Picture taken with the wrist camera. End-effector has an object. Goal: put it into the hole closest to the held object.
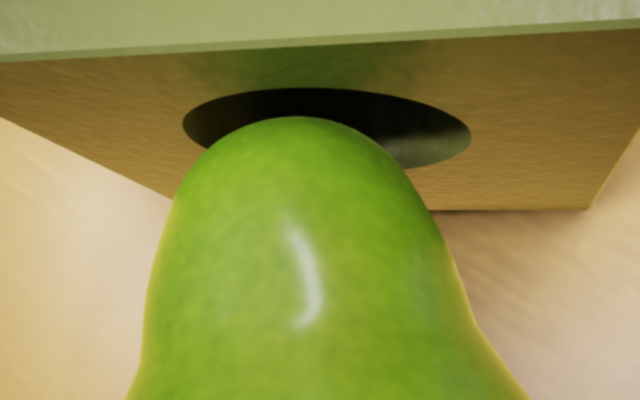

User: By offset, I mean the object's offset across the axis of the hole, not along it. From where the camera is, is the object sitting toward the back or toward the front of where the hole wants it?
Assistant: front
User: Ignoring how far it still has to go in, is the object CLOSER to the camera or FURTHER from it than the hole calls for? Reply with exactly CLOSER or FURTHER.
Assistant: CLOSER
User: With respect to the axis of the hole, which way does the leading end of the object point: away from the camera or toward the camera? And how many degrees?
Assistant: 7° away
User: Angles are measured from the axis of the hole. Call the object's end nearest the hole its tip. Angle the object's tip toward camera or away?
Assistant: toward
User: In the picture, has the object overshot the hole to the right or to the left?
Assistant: It has overshot to the left.
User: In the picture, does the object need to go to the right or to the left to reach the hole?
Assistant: It needs to go to the right.
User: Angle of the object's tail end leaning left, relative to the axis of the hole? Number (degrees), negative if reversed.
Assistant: -10
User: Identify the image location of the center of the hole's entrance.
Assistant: [325, 139]
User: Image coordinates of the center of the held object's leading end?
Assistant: [280, 132]
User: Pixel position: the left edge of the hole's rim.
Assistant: [182, 130]
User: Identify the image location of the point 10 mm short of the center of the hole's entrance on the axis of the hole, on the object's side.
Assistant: [321, 212]
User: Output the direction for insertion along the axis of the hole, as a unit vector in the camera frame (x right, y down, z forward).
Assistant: [0.05, -0.98, 0.20]
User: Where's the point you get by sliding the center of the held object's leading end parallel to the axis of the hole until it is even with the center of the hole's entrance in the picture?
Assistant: [281, 125]
